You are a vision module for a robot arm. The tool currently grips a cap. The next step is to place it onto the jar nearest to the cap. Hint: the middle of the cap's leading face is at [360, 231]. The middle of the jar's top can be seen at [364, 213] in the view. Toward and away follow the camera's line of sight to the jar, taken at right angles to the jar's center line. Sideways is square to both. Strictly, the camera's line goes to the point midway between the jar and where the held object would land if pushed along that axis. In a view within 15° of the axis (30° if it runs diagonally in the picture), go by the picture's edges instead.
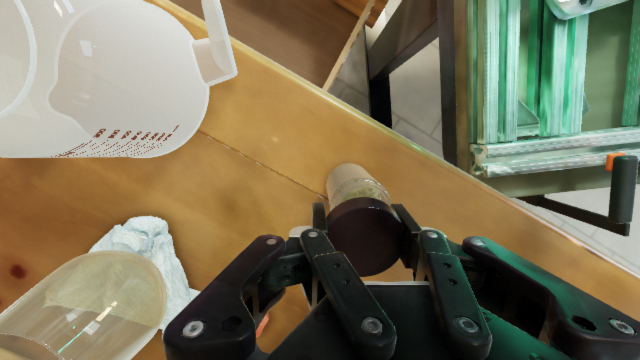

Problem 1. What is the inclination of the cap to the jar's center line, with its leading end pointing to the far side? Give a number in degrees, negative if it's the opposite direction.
-10
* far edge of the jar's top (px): [376, 239]
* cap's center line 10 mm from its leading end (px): [363, 242]
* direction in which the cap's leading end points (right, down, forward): [-0.03, -0.37, 0.93]
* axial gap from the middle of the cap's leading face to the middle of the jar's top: 20.0 mm
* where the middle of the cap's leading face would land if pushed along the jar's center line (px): [355, 220]
